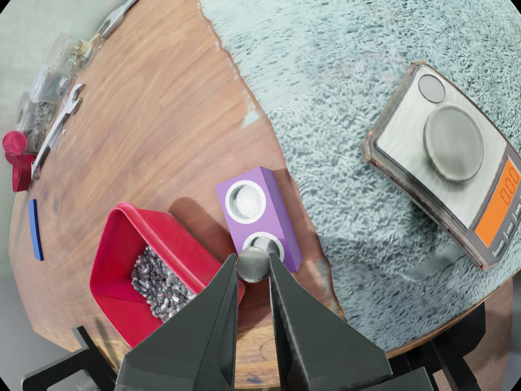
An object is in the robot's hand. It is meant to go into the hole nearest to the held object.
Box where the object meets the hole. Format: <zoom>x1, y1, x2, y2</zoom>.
<zoom>210, 200, 310, 300</zoom>
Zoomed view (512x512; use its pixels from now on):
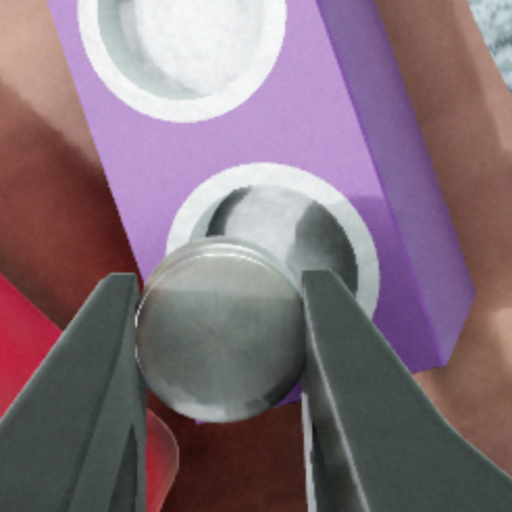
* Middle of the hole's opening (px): (269,272)
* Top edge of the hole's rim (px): (269,184)
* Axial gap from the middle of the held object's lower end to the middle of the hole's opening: 15.4 mm
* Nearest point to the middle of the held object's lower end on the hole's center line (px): (224,311)
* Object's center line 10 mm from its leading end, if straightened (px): (186,347)
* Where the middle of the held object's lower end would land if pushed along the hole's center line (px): (266,276)
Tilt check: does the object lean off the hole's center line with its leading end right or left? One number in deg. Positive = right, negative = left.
-19
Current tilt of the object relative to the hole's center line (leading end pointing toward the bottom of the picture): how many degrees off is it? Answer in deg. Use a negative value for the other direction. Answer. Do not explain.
+7
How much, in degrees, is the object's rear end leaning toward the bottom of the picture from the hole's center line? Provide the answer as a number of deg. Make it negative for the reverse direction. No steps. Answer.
-7
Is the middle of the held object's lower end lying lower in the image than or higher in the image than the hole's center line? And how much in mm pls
Lower, 0.5 mm
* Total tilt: 20°
